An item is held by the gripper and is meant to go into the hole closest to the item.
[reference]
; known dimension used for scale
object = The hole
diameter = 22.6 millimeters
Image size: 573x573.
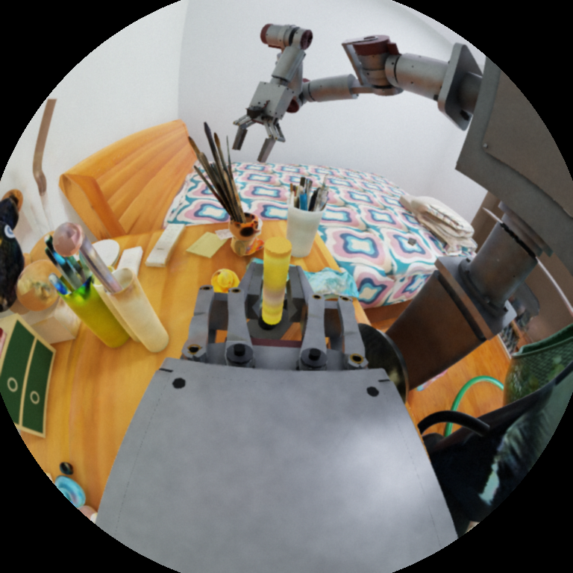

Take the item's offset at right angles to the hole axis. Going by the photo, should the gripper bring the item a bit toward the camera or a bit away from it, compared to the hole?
A bit toward the camera, 2.9 mm.
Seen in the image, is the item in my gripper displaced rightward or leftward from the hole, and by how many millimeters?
Rightward, 4.1 mm
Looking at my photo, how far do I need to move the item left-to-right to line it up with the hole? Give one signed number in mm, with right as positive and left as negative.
-4.1 mm
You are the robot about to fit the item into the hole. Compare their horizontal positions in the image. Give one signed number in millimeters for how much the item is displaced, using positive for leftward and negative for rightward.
-4.1 mm
